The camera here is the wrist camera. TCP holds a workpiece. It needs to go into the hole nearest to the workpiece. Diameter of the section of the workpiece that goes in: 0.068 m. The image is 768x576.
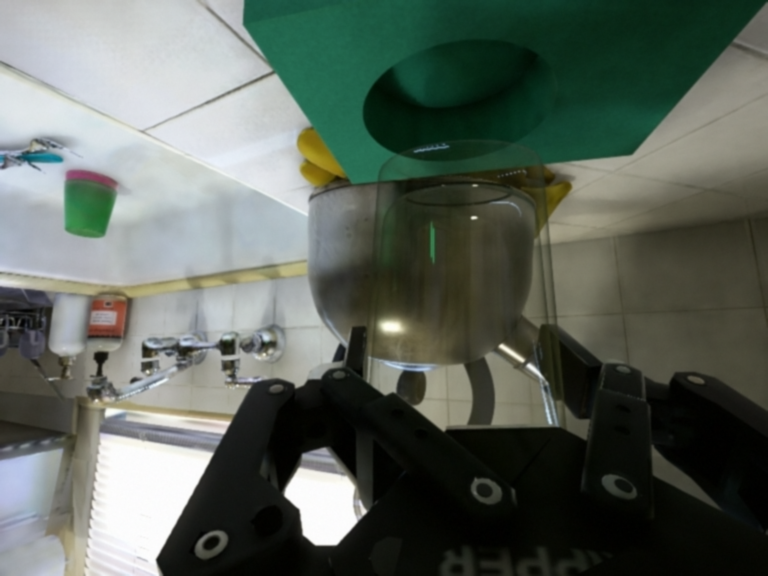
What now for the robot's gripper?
Tilt the workpiece's tail end 2° to the right and 11° nearer to the camera, pivoting on its leading end. Shift the workpiece 9.9 mm nearer to the camera. Then push it straight in.
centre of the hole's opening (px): (455, 115)
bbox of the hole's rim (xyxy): [362, 39, 557, 161]
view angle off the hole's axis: 57°
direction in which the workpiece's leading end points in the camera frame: [-0.01, -1.00, -0.04]
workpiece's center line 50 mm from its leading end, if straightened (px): (462, 286)
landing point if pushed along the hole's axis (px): (455, 130)
